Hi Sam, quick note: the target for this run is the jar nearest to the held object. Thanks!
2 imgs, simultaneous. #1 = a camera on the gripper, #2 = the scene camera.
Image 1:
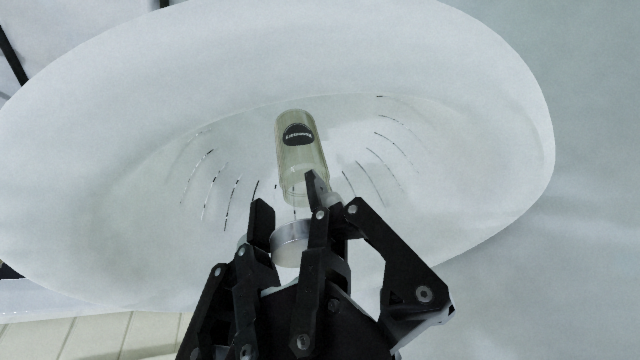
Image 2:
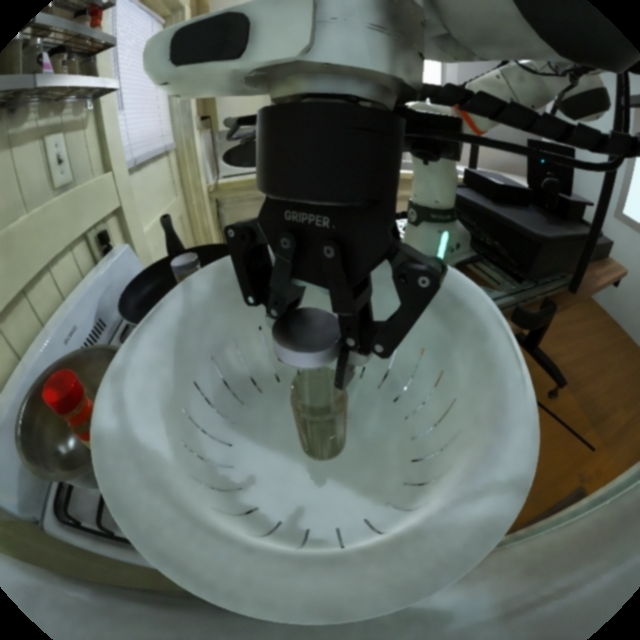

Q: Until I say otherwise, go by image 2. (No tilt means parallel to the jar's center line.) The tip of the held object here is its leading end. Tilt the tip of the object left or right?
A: Right
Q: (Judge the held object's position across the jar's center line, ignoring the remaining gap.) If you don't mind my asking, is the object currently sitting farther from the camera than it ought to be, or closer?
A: farther
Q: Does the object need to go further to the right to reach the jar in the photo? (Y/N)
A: Y
